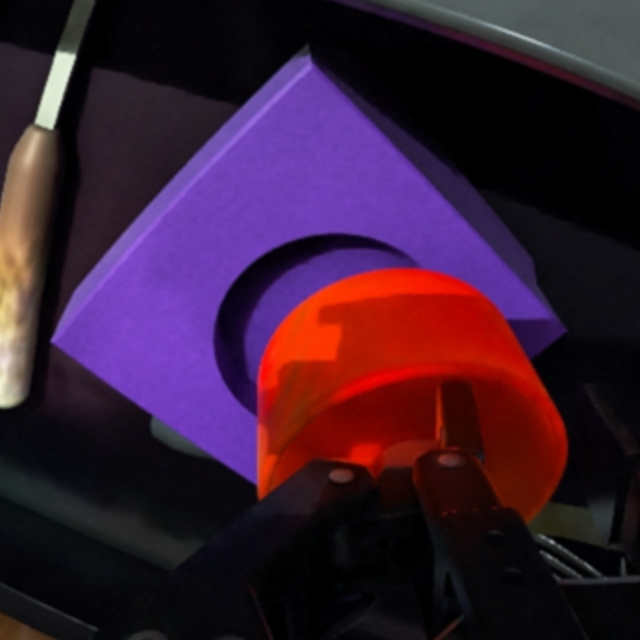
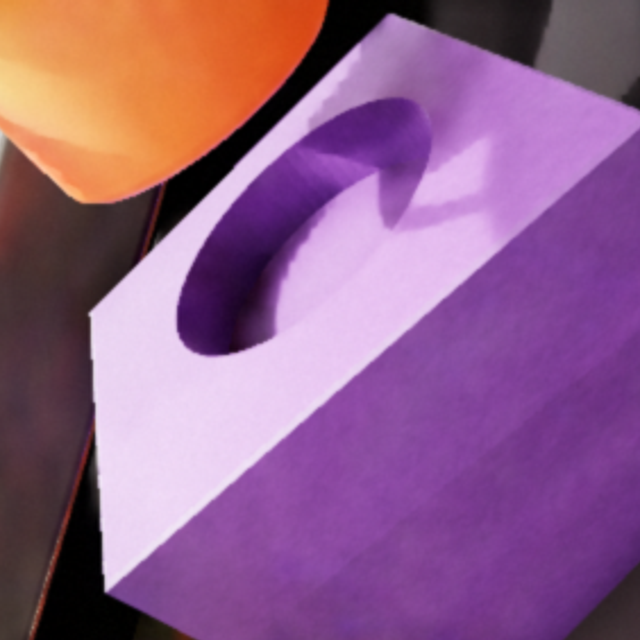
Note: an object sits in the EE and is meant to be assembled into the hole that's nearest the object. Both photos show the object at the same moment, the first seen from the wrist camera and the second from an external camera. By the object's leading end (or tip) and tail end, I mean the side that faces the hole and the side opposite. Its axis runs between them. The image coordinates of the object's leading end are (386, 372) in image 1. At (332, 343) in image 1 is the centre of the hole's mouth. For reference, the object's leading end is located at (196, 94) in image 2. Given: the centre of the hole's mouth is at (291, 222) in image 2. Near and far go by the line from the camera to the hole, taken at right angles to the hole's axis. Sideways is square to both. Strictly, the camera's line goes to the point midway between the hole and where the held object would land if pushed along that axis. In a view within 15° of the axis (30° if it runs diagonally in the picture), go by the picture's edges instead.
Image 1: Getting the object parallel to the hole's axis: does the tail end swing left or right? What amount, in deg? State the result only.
1.2° left
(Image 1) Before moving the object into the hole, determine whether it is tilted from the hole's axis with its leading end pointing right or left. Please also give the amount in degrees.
1.2° left
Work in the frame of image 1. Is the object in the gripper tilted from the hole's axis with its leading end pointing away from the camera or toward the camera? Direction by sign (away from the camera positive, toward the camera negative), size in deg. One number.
-7.0
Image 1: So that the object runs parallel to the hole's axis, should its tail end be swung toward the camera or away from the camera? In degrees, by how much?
7.0° toward
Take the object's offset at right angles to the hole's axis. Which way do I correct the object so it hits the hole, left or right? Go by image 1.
left
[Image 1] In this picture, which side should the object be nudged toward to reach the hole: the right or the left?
It should be nudged toward the left.
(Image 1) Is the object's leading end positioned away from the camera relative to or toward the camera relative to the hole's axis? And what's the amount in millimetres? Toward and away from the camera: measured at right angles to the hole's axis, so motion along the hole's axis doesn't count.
5.1 mm toward
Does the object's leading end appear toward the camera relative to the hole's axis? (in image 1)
Yes
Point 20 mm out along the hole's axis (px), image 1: (338, 389)
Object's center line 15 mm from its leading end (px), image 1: (399, 419)
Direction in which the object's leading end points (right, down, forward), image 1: [-0.23, -0.65, 0.73]
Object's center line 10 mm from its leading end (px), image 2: (159, 44)
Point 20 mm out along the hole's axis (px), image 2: (215, 141)
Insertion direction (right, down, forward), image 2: [0.63, 0.52, 0.58]
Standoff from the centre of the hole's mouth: 24.4 mm
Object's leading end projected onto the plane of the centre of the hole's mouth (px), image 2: (285, 192)
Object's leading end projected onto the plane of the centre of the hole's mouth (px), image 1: (373, 318)
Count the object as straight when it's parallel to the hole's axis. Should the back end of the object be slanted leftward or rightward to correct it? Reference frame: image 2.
It should be slanted leftward.
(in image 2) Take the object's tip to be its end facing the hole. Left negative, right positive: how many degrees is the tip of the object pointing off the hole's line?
-6.2°
